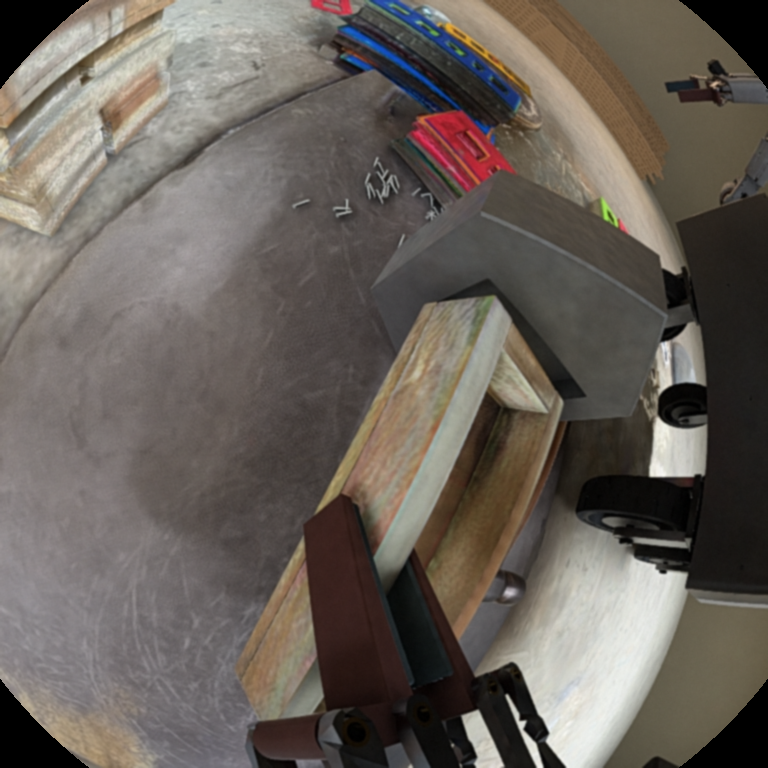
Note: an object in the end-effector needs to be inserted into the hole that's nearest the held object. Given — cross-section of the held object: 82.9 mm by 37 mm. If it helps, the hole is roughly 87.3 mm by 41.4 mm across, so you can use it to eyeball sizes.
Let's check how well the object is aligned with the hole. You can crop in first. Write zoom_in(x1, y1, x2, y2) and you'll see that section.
zoom_in(270, 150, 710, 590)
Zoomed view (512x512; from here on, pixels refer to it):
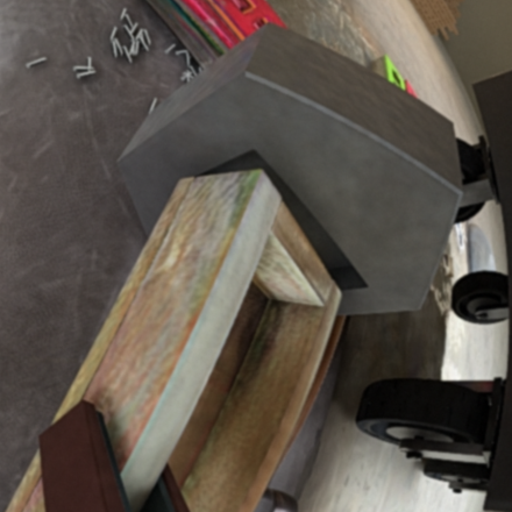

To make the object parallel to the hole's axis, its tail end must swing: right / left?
Right

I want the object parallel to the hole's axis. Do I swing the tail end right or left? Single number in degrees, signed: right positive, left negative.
2

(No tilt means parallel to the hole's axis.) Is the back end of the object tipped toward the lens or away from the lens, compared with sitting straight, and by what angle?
Away from the lens, 6°

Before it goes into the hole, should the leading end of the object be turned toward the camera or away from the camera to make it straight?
away

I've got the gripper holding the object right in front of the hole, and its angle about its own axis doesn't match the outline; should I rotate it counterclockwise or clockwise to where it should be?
Rotate it 12° counterclockwise.

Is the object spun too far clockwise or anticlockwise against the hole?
clockwise

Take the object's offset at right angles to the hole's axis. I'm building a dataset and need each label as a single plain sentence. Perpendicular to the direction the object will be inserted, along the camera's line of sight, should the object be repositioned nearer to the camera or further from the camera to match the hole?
It should be repositioned further from the camera.

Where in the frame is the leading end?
[272, 241]

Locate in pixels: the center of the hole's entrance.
[282, 237]

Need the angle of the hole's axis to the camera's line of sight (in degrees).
55

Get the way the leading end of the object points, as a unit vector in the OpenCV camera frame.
[0.45, -0.86, 0.25]

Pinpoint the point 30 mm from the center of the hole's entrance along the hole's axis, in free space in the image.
[262, 298]

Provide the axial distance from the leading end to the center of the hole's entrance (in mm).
7.2

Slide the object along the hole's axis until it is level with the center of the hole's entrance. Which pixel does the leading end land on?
[276, 227]
